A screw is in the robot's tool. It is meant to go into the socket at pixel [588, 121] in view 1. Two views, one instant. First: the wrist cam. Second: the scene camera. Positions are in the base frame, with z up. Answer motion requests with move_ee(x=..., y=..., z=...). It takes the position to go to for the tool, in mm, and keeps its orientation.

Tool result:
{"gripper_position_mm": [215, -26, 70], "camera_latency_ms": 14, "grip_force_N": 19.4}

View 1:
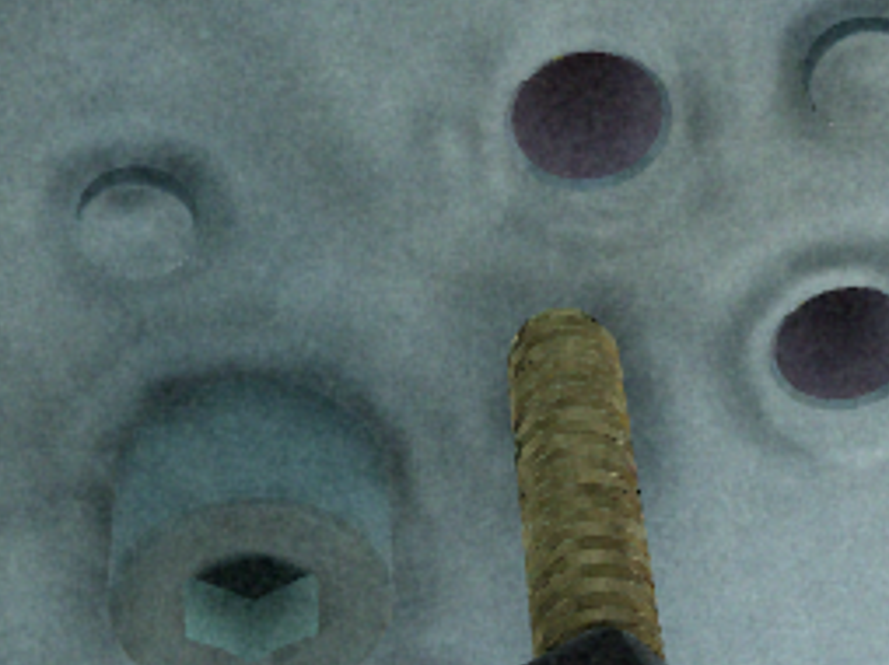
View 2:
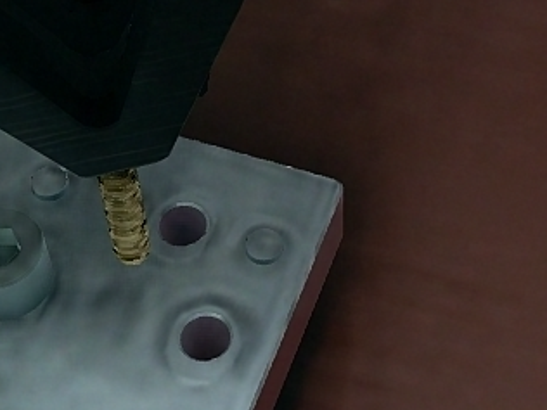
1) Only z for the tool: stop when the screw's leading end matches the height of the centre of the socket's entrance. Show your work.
Now at [215, -26, 70]
Move by [0, 0, -4]
x: 215 + 0 = 215
y: -26 + 0 = -26
z: 70 - 4 = 66
Answer: move_ee(x=215, y=-26, z=66)

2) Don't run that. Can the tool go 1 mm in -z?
move_ee(x=215, y=-26, z=69)
